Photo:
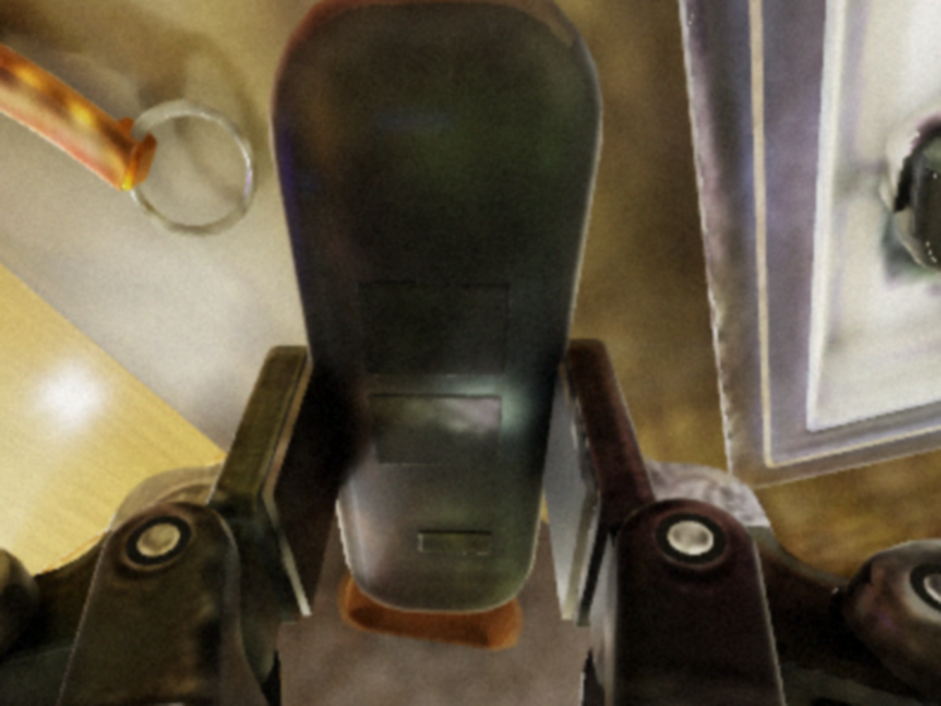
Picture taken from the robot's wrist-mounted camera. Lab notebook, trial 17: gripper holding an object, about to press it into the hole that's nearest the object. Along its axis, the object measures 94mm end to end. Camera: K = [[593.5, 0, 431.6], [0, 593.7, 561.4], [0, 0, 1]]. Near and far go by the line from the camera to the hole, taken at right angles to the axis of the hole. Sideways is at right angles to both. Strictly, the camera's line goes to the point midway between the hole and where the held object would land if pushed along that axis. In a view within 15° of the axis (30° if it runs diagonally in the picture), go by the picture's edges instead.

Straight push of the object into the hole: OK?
No. Tilt the object's tail end 16° right and 5° closer to the camera, pivoting on its leading end. Shift the object 2.3 mm farther from the camera. Then guide it straight in.

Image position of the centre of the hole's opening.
(432, 606)

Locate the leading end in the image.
(440, 598)

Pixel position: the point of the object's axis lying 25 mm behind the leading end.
(438, 511)

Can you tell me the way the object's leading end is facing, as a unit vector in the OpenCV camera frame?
[0.02, 0.67, 0.74]

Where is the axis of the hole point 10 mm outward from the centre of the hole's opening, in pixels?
(441, 584)

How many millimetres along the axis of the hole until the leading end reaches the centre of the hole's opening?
8.3 mm

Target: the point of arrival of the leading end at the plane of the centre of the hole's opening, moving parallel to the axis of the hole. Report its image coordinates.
(432, 616)

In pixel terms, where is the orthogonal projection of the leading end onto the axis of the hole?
(440, 588)

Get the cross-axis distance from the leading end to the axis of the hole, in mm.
2.4
